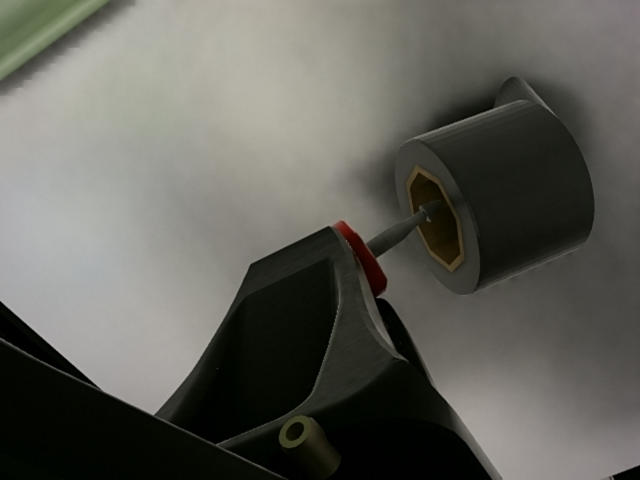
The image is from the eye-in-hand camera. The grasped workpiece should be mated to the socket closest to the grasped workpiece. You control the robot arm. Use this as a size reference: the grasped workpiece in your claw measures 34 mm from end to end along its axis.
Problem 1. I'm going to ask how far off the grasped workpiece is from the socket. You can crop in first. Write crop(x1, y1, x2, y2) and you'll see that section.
crop(290, 120, 500, 330)
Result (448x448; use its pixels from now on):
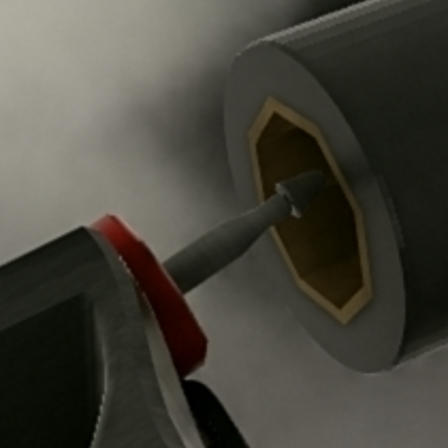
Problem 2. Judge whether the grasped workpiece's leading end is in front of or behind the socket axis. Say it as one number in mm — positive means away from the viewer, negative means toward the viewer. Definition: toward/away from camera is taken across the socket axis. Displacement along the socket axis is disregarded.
-9
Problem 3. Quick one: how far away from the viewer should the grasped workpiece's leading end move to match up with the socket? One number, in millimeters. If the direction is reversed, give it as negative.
9
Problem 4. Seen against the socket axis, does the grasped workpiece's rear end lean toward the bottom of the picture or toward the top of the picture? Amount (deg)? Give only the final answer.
Down, 13 deg
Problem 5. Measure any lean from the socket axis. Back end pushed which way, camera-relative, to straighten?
Toward the camera.
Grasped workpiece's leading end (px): (323, 176)
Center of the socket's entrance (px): (307, 211)
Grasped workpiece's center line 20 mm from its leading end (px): (160, 287)
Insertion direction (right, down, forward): [0.91, -0.35, 0.23]
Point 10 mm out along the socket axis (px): (224, 244)
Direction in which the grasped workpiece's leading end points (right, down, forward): [0.83, -0.56, 0.07]
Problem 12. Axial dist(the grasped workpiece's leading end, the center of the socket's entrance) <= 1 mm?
Yes
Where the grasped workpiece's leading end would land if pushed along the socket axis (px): (328, 174)
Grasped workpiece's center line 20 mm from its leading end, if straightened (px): (146, 245)
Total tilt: 16 deg
